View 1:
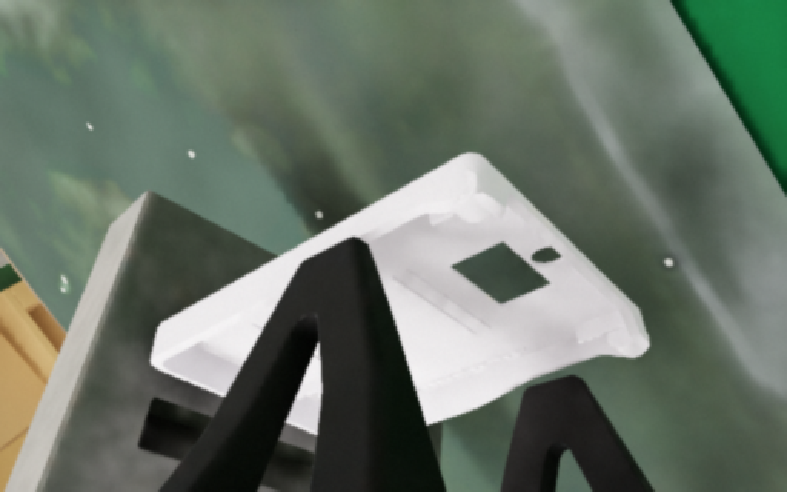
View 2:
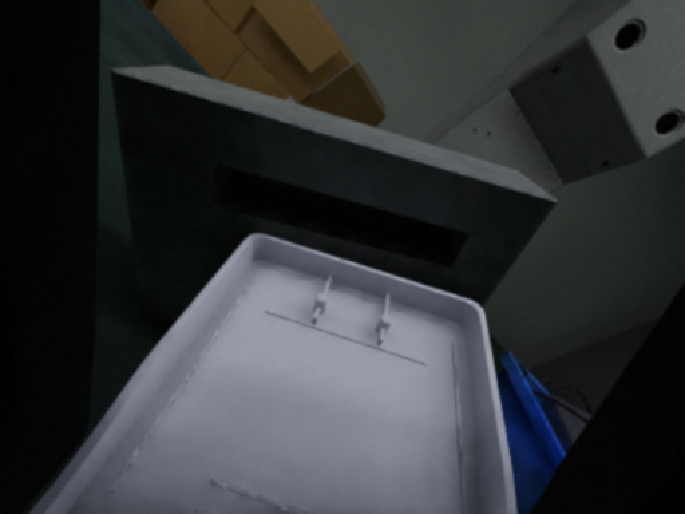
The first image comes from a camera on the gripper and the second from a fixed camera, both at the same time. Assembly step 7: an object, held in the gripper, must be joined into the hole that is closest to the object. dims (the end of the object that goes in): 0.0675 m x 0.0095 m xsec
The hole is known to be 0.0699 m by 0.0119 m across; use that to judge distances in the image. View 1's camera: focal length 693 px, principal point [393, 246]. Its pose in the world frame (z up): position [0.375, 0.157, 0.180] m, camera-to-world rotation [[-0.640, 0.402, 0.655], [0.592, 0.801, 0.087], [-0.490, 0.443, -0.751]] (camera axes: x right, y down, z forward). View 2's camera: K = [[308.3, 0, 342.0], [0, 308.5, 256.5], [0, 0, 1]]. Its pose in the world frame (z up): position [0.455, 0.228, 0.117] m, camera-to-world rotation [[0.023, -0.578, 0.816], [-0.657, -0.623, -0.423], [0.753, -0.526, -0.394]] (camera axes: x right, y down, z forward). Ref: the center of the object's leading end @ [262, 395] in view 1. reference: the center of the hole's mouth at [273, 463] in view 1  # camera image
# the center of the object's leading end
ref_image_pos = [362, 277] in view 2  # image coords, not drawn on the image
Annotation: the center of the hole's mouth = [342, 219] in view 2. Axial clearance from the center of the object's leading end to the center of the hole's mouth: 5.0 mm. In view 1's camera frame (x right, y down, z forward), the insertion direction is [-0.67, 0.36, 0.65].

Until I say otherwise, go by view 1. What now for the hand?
Swing the object's back end 11 deg towards the camera, pivoting on its leading end. Twist it 2 deg clockwise, as seen from its back end. Shift the object 16.7 mm down in the image and 0.9 mm away from the camera. Then push it straight in.
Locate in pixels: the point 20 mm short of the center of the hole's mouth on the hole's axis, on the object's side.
[321, 449]
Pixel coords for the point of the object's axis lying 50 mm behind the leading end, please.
[421, 327]
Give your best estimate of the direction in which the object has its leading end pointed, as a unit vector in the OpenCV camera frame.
[-0.77, 0.40, 0.50]
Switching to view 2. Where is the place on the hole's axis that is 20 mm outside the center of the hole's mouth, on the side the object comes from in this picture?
[337, 260]
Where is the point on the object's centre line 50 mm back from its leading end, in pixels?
[308, 475]
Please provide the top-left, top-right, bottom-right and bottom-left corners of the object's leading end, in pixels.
[255, 229], [481, 301], [464, 322], [254, 254]
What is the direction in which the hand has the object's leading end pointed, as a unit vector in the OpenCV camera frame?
[0.22, -0.60, 0.77]
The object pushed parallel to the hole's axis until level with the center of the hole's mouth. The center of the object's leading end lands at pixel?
[362, 267]
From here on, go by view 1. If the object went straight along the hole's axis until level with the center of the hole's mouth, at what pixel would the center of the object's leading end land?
[251, 399]
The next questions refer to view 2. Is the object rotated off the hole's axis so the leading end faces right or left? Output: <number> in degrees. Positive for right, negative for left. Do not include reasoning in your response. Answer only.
10
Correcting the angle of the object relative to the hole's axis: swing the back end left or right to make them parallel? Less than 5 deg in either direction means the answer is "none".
Right
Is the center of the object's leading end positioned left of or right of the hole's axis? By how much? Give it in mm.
Right, 6.4 mm
